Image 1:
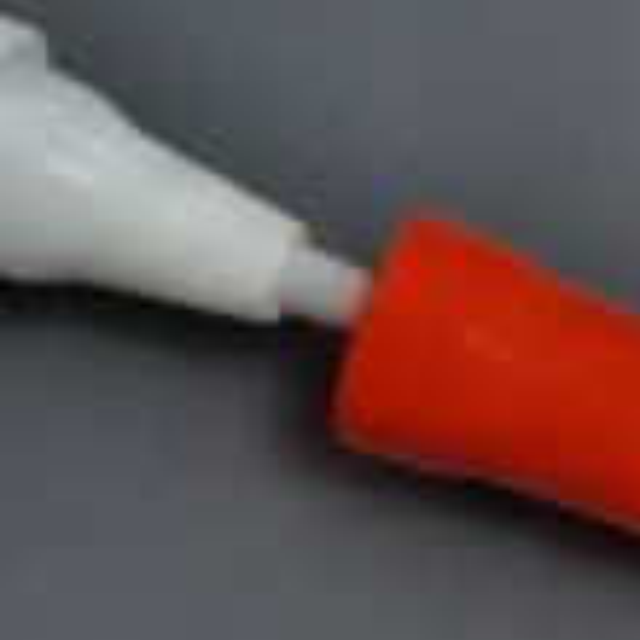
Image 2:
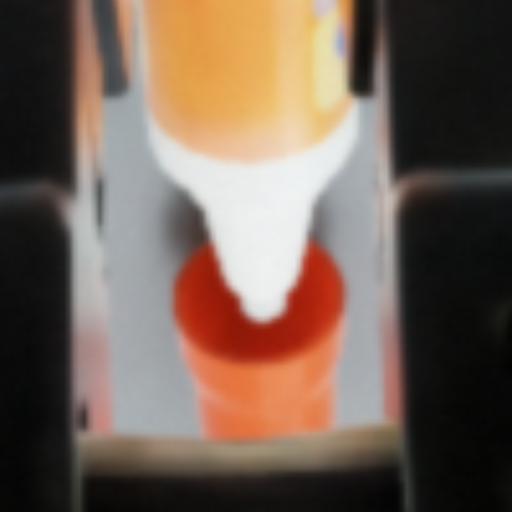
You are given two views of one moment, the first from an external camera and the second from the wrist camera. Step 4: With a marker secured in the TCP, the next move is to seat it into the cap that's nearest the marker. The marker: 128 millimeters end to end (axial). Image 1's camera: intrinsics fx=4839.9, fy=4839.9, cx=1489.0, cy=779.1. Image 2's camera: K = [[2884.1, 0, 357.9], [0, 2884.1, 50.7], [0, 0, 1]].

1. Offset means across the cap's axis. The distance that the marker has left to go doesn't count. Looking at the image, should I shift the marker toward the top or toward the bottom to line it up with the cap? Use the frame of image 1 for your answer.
Shift it toward the bottom of the image.

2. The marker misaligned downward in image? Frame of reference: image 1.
No

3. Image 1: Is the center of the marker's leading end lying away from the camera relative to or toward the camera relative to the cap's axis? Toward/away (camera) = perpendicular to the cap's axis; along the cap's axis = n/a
Toward

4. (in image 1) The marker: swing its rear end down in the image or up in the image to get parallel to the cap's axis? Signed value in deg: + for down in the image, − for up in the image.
0

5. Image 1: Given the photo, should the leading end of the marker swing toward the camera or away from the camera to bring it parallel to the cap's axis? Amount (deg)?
0 degrees

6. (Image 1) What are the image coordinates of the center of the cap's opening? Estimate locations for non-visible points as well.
(382, 326)

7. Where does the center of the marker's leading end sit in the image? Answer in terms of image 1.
(371, 307)

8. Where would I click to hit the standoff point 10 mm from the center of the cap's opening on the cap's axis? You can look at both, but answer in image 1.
(220, 264)

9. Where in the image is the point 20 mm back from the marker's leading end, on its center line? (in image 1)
(45, 180)

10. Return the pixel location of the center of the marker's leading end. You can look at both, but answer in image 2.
(263, 308)

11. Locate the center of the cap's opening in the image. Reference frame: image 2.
(258, 295)

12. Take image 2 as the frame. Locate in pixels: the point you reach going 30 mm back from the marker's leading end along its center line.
(250, 68)

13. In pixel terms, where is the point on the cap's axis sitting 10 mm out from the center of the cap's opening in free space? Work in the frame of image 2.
(253, 220)

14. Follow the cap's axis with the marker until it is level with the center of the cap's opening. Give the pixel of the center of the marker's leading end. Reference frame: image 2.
(264, 312)

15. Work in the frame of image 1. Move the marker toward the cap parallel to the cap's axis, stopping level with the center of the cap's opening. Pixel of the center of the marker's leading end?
(382, 311)
